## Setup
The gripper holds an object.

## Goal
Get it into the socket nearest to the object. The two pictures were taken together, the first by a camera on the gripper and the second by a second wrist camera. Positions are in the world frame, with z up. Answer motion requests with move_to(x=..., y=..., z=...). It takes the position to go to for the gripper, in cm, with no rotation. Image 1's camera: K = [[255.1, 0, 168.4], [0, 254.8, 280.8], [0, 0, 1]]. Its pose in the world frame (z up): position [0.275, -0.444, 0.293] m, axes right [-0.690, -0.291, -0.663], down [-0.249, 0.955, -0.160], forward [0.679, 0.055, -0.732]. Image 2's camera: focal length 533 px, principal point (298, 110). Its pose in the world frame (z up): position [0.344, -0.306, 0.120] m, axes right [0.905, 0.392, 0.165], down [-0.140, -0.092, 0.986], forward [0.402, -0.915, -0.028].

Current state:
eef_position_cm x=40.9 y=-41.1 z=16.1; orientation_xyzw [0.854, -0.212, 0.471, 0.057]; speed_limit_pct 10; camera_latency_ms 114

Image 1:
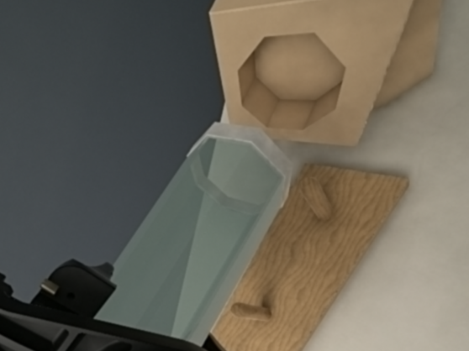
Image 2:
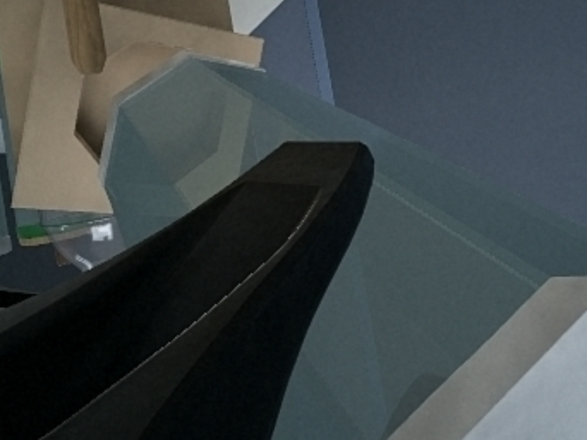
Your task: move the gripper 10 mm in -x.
move_to(x=39.9, y=-41.1, z=16.1)

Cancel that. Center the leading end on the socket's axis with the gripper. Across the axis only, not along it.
move_to(x=40.4, y=-41.0, z=15.7)

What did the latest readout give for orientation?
[0.854, -0.212, 0.471, 0.057]
